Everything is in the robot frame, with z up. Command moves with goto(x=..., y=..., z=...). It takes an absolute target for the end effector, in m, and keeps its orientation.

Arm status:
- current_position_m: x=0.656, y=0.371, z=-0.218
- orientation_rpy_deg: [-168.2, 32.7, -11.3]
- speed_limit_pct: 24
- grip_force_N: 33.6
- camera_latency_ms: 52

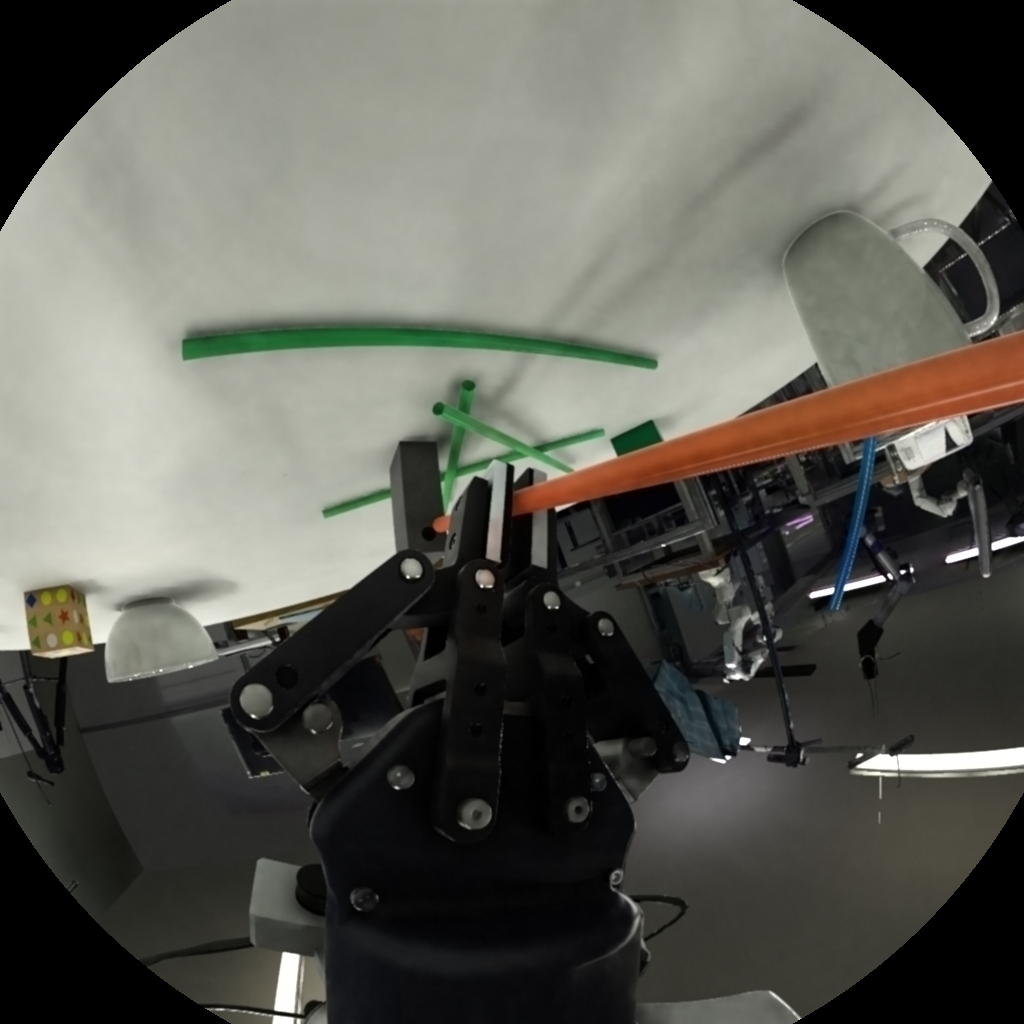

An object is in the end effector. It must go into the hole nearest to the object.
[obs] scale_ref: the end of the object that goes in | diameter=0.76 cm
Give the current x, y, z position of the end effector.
x=0.656, y=0.371, z=-0.218
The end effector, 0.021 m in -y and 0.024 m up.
goto(x=0.656, y=0.350, z=-0.194)
